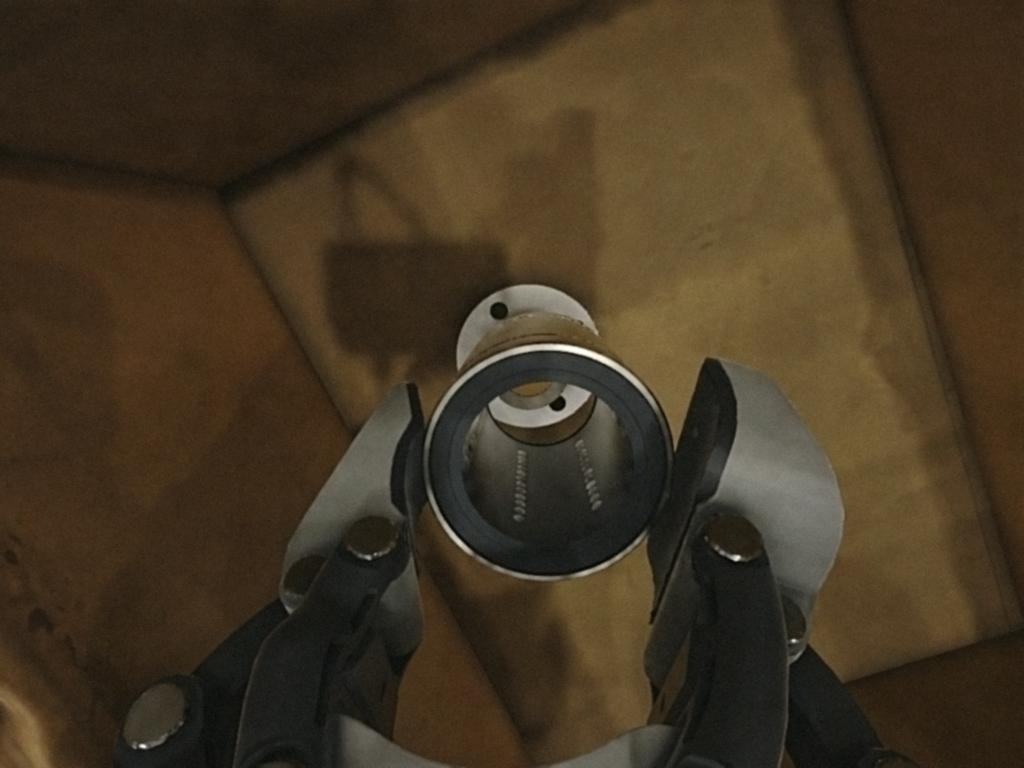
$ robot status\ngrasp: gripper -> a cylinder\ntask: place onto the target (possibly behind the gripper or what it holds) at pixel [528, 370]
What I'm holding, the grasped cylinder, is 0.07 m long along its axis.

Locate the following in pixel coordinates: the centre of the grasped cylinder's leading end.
(540, 391)

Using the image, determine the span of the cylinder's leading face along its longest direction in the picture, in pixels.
159 px

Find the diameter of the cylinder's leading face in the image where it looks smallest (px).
154 px

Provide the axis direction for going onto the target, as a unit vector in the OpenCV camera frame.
[0.04, -0.25, 0.97]

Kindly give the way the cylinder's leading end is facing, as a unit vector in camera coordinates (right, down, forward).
[0.03, -0.21, 0.98]

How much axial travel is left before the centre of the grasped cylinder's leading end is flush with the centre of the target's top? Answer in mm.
Can't tell exactly when looking along the axis: probably 6 to 26 mm. A look from the side would settle it.

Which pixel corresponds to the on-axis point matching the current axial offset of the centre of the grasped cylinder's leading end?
(527, 378)

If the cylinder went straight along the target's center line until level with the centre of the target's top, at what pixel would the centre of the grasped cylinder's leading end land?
(540, 382)

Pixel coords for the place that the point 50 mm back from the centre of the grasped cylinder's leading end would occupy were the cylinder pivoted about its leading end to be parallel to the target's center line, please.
(542, 447)

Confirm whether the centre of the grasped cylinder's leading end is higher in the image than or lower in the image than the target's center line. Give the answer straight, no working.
Lower

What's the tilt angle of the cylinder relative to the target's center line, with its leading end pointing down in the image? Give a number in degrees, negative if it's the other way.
3

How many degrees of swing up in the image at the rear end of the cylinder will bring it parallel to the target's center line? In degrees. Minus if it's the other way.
-3
